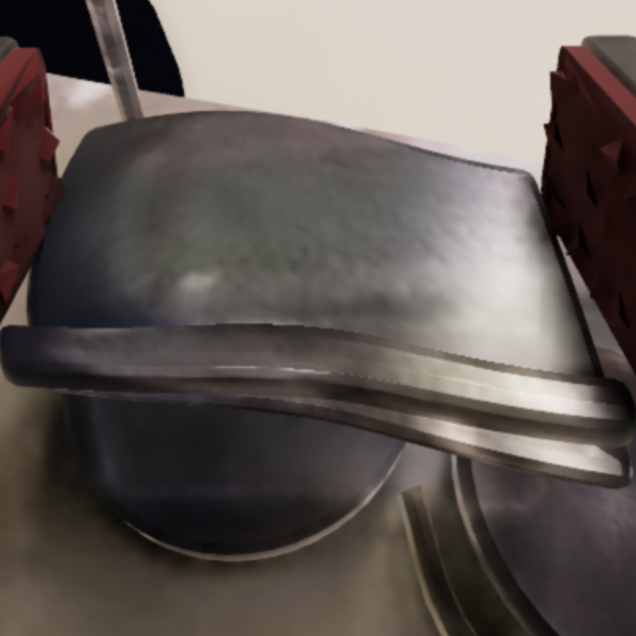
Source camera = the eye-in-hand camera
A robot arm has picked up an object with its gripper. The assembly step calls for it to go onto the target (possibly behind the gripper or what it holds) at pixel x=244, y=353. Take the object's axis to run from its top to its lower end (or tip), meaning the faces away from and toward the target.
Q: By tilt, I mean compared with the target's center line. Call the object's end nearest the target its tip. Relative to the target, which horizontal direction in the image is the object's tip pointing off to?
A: Left
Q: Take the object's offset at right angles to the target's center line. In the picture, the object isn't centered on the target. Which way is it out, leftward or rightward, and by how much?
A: Rightward, 7.9 mm
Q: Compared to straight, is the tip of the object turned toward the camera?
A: Yes
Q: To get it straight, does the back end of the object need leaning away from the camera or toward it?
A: Toward the camera
